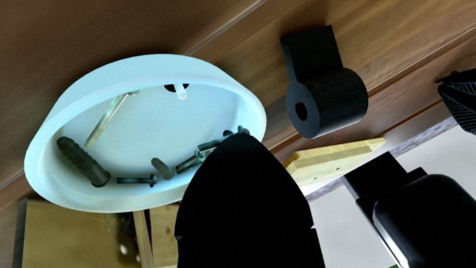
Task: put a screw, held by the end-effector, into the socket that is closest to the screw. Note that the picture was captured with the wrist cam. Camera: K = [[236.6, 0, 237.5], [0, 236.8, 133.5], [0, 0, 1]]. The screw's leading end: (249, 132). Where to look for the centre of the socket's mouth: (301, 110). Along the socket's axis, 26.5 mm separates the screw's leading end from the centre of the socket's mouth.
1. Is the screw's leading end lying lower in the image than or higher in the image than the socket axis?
lower
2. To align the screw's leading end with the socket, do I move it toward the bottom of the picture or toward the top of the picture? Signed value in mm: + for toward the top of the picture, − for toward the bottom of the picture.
2
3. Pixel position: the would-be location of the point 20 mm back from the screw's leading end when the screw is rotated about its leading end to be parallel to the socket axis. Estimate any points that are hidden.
(204, 147)
